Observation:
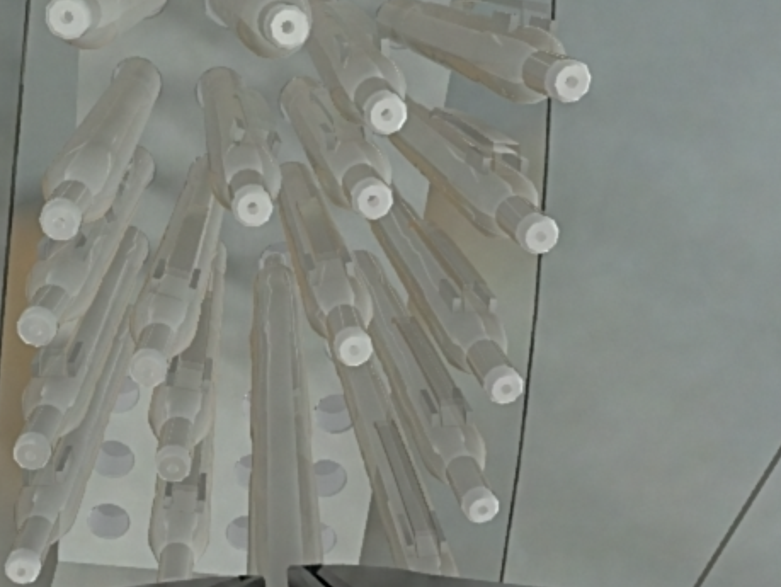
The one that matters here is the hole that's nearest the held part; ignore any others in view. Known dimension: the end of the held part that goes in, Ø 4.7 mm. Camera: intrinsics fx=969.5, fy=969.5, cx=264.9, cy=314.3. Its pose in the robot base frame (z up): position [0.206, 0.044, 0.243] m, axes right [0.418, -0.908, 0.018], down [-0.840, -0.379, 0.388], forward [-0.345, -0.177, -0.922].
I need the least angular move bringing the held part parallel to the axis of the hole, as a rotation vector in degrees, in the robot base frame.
[1, 0, 0]

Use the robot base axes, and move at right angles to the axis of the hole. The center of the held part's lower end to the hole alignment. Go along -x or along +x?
-x

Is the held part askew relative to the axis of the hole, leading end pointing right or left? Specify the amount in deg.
right, 1°

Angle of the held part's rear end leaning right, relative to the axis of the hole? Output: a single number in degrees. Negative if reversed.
-1

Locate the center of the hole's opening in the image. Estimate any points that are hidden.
[282, 264]

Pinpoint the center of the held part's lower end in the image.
[275, 260]

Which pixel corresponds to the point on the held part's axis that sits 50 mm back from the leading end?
[278, 360]

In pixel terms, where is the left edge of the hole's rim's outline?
[260, 266]

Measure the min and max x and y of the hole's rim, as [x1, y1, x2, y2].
[260, 243, 303, 284]

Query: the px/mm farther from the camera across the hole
4.3

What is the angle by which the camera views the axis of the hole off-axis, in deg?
20°

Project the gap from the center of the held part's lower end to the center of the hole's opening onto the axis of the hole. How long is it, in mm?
2.3 mm

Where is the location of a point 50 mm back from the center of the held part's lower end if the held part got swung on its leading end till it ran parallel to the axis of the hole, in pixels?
[283, 360]

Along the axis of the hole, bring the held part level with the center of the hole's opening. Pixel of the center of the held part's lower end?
[275, 257]
